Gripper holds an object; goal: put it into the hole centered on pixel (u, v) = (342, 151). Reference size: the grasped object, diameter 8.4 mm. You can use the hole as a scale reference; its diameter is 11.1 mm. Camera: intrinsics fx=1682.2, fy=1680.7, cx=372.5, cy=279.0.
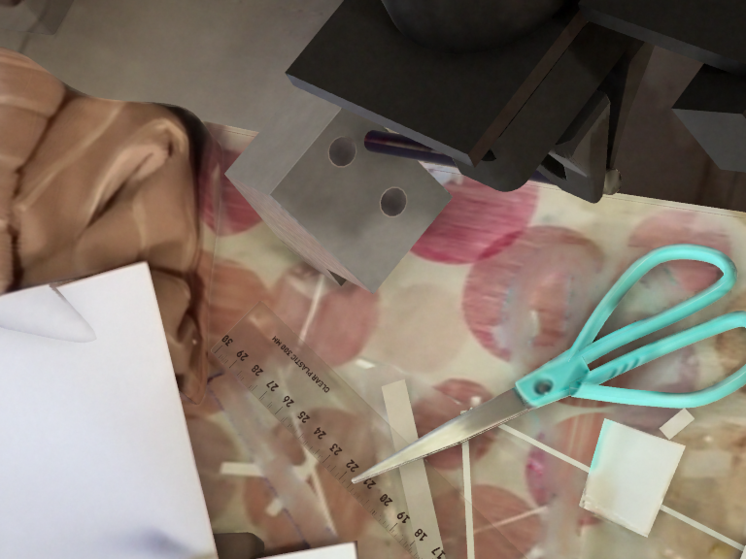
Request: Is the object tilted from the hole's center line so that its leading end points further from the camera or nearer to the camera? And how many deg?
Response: nearer, 3 degrees

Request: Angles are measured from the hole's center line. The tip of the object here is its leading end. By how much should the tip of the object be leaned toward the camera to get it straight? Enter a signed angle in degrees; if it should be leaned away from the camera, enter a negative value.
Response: -3°

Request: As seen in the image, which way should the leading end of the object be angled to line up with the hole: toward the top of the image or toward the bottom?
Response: top

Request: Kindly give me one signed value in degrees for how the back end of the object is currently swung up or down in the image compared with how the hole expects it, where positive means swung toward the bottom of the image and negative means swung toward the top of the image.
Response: -6°

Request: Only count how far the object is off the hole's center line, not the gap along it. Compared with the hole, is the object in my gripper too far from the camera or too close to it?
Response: It's too far from the camera.

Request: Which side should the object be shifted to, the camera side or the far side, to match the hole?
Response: The camera side, 7.7 mm.
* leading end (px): [372, 140]
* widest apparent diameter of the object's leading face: 23 px
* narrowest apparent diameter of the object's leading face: 18 px
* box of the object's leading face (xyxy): [363, 129, 382, 151]
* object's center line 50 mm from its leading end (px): [450, 154]
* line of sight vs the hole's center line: 28 degrees
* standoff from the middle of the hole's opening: 4.8 mm
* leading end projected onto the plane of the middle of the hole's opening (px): [366, 138]
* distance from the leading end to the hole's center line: 10.9 mm
